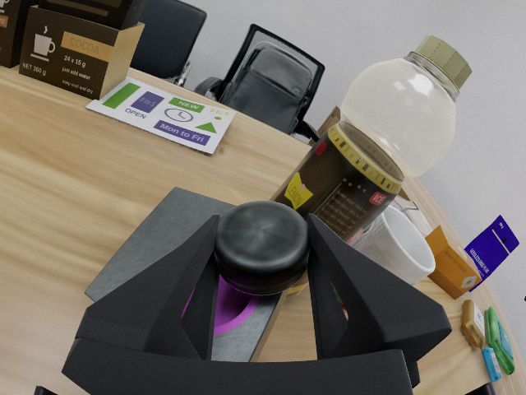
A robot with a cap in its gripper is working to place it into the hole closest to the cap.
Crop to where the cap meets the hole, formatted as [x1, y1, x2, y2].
[130, 80, 420, 370]
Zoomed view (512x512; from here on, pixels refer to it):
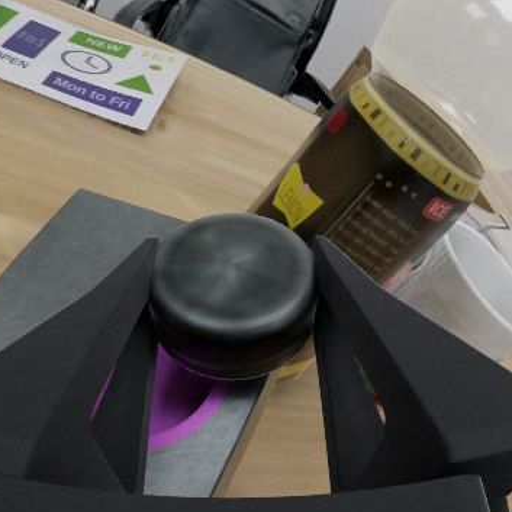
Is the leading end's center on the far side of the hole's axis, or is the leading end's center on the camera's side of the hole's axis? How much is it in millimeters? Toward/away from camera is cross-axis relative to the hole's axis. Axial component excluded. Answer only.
Far side, 1 mm
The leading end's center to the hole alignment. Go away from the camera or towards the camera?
Towards
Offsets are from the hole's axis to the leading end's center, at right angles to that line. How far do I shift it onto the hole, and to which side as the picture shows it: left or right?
28 mm to the left
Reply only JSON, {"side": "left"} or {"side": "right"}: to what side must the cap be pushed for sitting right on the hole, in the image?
{"side": "left"}
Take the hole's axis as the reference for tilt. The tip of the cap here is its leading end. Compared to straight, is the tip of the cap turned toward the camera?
Yes
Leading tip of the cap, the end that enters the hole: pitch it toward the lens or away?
Away
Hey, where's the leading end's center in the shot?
(233, 311)
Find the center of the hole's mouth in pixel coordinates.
(134, 357)
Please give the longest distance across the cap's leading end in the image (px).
161 px
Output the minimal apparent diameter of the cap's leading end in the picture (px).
126 px
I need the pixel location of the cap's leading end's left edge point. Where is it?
(153, 327)
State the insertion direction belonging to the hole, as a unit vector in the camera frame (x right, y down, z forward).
[0.03, 0.72, 0.69]
